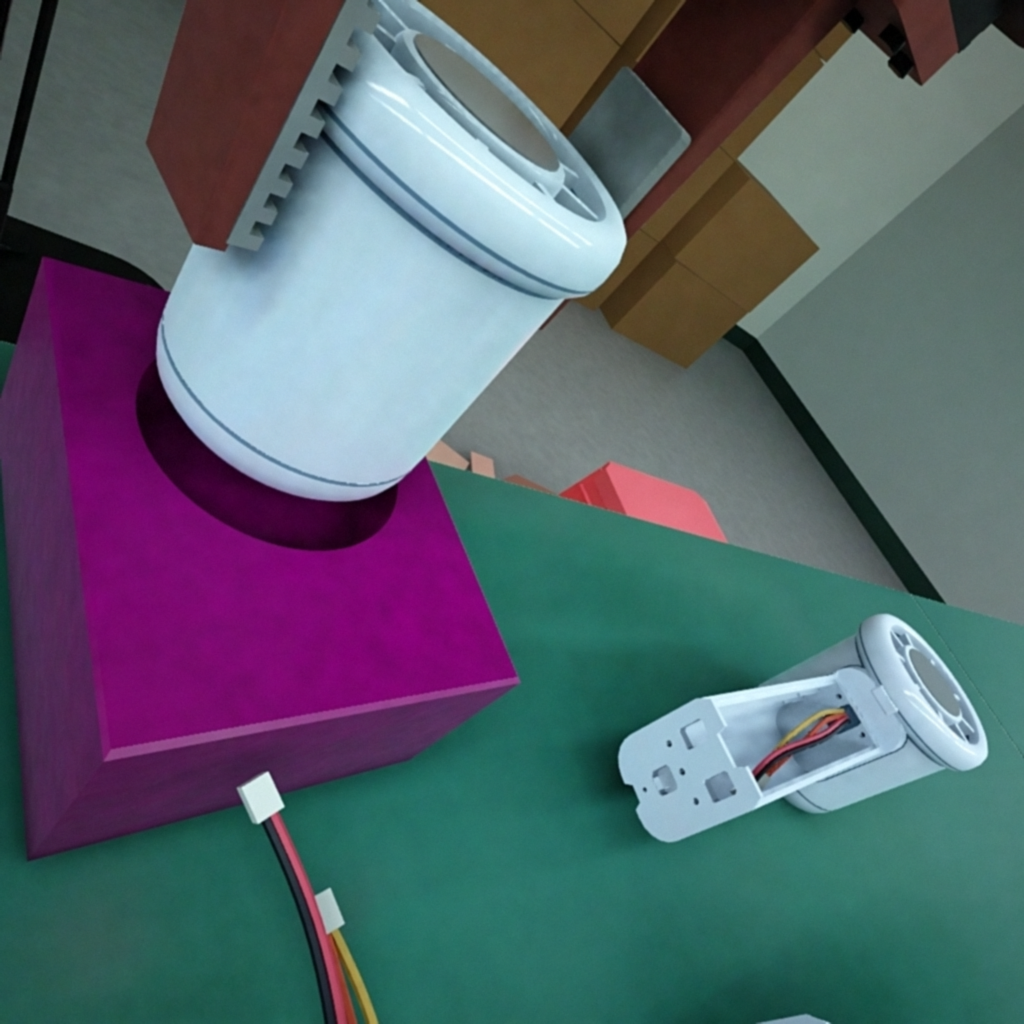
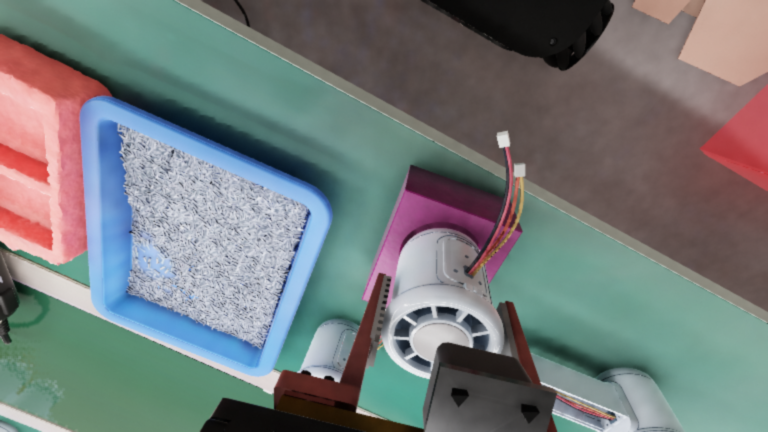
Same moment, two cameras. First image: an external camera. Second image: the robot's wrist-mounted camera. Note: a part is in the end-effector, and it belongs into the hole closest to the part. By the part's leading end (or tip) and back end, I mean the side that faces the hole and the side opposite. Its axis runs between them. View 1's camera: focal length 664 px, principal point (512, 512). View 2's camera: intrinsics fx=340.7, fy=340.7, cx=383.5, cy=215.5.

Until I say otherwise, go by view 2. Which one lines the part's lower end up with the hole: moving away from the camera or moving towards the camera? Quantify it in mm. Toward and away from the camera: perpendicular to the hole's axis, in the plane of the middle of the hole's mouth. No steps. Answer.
3 mm away
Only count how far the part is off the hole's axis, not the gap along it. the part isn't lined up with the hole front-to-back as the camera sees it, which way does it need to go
back, away from the camera
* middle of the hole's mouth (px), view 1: (282, 437)
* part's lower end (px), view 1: (291, 403)
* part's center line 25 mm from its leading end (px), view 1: (355, 307)
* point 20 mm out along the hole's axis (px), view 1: (329, 367)
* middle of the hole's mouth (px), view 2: (439, 257)
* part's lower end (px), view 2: (440, 260)
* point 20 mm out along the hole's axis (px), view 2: (439, 277)
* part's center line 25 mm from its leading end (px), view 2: (440, 287)
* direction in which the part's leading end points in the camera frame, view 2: [0.14, -0.48, 0.87]
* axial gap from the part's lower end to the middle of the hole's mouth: 7 mm
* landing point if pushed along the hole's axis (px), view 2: (440, 254)
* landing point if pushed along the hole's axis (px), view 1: (275, 426)
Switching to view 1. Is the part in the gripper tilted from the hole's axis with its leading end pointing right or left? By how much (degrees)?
0.3 deg left
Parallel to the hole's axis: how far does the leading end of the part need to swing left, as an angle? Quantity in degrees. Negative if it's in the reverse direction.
-0.3
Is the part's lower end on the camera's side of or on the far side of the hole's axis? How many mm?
2 mm to the far side
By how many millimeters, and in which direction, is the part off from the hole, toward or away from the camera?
2 mm away from the camera
